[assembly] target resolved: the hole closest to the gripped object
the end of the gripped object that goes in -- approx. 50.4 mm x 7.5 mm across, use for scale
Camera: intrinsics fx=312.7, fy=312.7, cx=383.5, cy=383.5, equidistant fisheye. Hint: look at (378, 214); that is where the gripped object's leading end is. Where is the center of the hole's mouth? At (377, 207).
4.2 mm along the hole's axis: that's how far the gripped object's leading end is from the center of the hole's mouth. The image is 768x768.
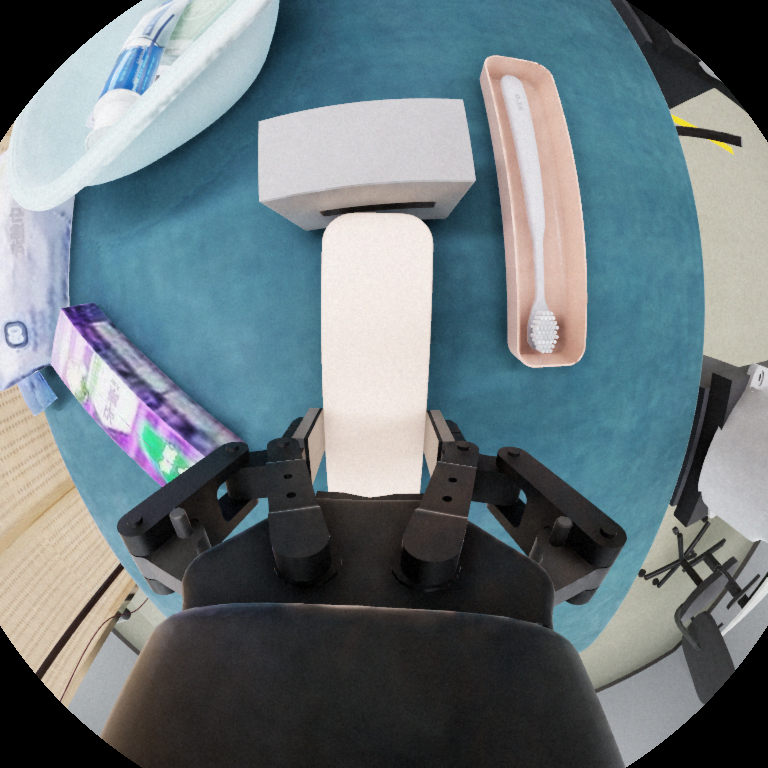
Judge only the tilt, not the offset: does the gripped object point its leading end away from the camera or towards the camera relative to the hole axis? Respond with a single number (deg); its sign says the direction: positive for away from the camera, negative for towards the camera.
2
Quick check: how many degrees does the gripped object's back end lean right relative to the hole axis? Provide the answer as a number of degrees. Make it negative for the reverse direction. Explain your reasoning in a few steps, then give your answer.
Leading end at (378, 214)
50 mm back along its center line: (376, 319)
If it were straight, that would be at (386, 319)
The difference has a component of 10.2 px left
At about 2.16 px/mm, that's 10.2 / 2.16 = 4.7 mm
Its back end leans asin(4.7 / 50) = 5° that way, so its leading end points right
=> -5
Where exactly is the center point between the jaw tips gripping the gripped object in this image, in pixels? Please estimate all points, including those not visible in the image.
(374, 430)
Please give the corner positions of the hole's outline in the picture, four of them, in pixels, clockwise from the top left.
(318, 211), (436, 201), (433, 207), (323, 216)
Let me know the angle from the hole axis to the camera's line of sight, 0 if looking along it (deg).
75°
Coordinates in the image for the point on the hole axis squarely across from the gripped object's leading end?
(378, 215)
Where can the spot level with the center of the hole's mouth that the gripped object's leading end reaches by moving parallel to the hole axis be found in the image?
(377, 205)
